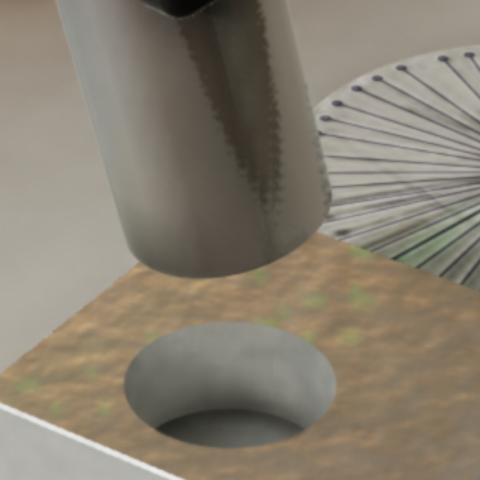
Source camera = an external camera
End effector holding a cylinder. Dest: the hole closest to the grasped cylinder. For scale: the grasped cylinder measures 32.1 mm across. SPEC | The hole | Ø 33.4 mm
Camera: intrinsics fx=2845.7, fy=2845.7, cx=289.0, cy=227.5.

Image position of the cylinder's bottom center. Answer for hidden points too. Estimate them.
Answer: (228,215)

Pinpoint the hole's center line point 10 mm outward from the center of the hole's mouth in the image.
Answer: (230,331)

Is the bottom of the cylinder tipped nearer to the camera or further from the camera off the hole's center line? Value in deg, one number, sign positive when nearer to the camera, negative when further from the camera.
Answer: -2

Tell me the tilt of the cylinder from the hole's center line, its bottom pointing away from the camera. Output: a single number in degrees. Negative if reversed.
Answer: 2

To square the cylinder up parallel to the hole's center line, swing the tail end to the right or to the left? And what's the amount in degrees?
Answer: 12° right

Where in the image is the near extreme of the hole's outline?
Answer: (229,448)

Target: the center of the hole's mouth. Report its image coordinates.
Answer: (230,383)

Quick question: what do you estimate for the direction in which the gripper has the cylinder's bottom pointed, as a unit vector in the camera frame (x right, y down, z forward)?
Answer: [0.20, 0.80, 0.57]

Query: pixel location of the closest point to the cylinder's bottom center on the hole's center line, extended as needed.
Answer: (230,216)

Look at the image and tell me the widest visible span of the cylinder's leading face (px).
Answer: 212

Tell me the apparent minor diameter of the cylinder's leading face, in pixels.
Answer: 119

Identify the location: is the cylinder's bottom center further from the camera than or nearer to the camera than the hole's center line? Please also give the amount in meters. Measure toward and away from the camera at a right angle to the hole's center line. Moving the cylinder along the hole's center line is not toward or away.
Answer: 0.000 m

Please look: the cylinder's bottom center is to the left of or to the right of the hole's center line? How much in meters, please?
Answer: 0.000 m

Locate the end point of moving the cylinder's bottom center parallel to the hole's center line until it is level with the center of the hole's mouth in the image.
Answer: (228,382)
